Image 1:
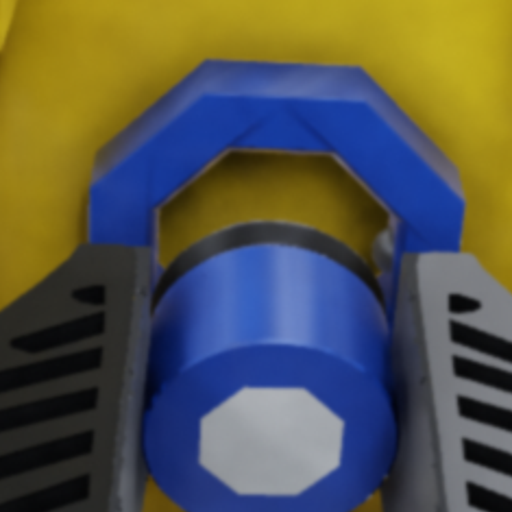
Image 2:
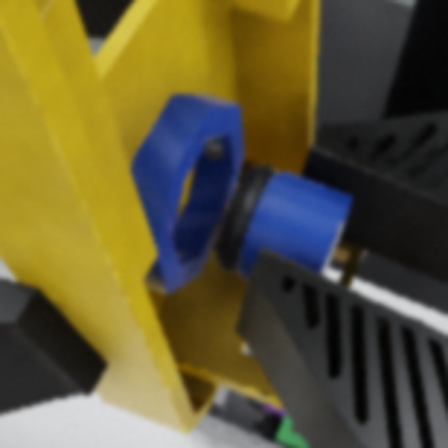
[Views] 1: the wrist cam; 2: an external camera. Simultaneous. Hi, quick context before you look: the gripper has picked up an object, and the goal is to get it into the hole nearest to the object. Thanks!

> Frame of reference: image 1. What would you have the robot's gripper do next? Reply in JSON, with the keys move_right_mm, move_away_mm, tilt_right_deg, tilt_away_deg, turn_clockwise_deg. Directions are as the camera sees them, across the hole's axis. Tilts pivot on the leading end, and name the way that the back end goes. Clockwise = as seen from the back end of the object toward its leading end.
{"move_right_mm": 0.7, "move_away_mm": -0.3, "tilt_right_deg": 0, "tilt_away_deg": -6, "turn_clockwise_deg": 0}
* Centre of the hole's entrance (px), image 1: (273, 264)
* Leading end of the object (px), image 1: (267, 303)
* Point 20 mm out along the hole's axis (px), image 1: (276, 379)
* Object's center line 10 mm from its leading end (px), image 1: (269, 371)
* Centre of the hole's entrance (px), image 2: (204, 200)
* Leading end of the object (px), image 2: (235, 214)
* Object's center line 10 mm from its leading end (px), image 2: (285, 233)
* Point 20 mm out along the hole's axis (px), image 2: (302, 233)
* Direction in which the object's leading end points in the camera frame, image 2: [-0.93, -0.36, 0.05]
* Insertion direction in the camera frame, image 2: [-0.93, -0.33, 0.15]
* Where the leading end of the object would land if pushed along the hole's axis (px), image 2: (203, 203)
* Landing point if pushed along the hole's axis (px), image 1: (266, 267)
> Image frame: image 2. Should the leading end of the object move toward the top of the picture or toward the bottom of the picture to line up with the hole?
Up
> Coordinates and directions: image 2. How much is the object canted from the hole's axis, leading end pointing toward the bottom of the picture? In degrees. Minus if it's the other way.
-2
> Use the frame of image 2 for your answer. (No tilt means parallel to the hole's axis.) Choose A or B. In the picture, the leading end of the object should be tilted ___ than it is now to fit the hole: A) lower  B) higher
A
